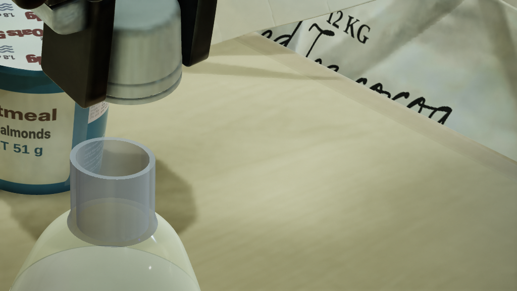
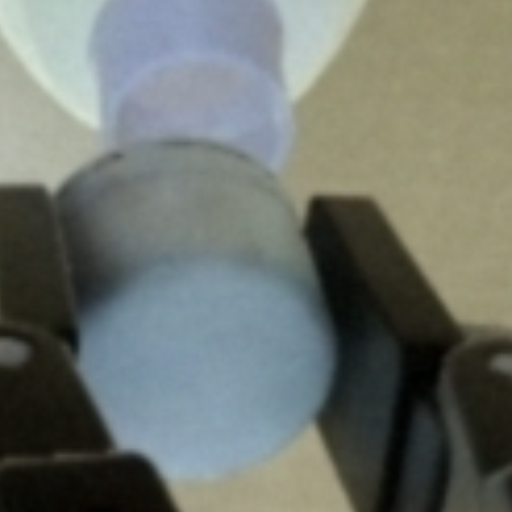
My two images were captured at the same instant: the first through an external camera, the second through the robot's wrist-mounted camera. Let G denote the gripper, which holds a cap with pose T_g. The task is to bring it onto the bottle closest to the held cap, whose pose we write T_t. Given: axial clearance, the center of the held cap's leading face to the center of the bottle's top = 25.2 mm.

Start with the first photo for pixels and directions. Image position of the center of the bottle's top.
[112, 157]

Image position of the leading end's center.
[127, 74]

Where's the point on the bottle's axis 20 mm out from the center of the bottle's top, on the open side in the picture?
[115, 96]

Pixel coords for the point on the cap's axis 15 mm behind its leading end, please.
[129, 29]

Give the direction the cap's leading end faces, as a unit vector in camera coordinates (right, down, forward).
[-0.08, 0.80, 0.59]

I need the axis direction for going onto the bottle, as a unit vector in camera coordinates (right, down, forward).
[-0.08, 0.87, 0.49]

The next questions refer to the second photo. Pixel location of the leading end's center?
[162, 251]

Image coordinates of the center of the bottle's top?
[196, 134]

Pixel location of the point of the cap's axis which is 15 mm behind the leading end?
[181, 323]

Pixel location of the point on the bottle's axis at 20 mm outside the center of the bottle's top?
[206, 221]

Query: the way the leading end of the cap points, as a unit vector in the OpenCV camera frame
[0.00, -0.50, 0.87]

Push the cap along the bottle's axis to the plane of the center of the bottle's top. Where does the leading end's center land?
[155, 139]

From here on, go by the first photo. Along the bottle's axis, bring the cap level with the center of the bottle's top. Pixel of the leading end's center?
[124, 150]

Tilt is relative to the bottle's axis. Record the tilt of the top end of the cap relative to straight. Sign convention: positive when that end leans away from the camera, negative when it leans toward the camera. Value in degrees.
-7°

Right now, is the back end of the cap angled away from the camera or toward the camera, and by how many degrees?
Toward the camera, 7 degrees

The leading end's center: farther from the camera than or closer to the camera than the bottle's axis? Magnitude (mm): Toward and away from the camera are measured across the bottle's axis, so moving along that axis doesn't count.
4.2 mm farther

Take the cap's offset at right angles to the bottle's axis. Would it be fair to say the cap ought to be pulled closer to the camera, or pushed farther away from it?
pulled

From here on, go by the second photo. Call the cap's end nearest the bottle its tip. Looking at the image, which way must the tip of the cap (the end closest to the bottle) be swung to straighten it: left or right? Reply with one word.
right

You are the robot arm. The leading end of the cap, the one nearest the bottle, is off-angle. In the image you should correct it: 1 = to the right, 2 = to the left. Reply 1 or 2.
1
